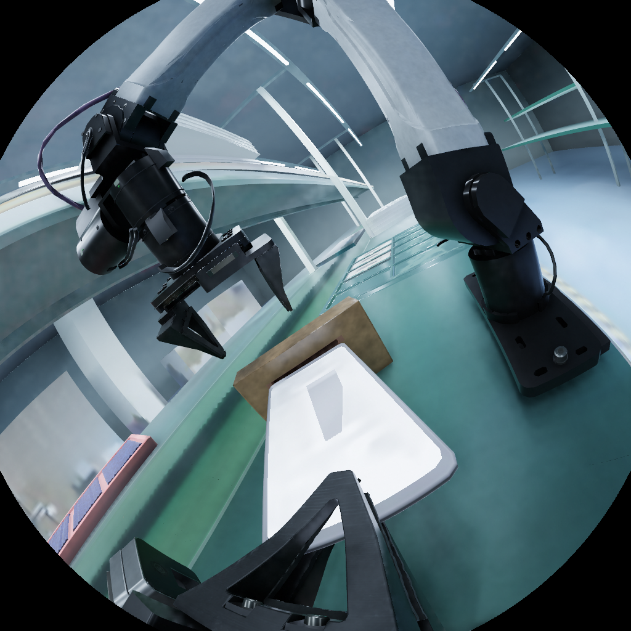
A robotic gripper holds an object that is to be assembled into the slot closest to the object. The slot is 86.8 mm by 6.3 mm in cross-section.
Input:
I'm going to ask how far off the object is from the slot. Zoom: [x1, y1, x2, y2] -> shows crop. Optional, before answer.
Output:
[130, 270, 390, 530]
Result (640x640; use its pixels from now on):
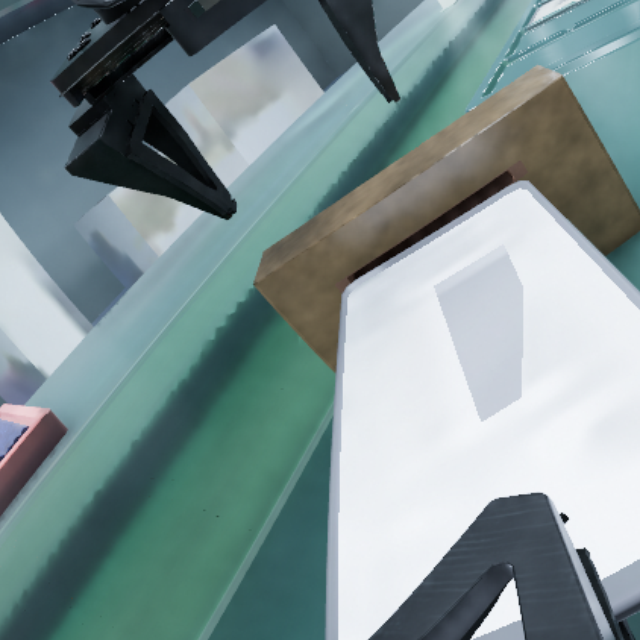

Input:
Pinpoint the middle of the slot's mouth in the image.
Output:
(430, 230)

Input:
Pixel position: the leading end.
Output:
(435, 237)

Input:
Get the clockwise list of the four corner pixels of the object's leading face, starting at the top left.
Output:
(351, 281), (515, 181), (520, 190), (357, 290)

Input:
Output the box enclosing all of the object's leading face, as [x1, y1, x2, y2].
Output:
[351, 181, 520, 290]

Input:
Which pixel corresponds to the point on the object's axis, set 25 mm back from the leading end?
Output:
(443, 262)

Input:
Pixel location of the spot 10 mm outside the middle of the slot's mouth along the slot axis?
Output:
(433, 239)

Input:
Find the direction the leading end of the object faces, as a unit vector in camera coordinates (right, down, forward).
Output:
[-0.14, -0.15, 0.98]

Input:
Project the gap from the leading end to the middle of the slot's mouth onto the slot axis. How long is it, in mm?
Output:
26.8 mm

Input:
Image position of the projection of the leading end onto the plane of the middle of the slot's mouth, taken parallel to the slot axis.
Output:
(427, 213)

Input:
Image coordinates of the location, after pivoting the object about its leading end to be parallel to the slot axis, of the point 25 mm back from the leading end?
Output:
(444, 265)

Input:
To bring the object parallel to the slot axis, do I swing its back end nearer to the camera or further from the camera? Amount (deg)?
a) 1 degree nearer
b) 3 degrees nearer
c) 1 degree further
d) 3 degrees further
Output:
d

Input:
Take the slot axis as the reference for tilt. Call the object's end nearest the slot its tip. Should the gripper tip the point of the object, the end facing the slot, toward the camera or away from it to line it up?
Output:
Toward the camera

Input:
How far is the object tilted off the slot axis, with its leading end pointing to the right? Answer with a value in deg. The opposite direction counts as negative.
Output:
1

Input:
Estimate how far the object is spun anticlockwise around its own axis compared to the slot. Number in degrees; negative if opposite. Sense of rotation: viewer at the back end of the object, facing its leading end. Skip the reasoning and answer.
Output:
-2

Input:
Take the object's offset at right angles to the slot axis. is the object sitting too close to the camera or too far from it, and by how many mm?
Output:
too close to the camera, 8.3 mm

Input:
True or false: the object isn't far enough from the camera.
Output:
True
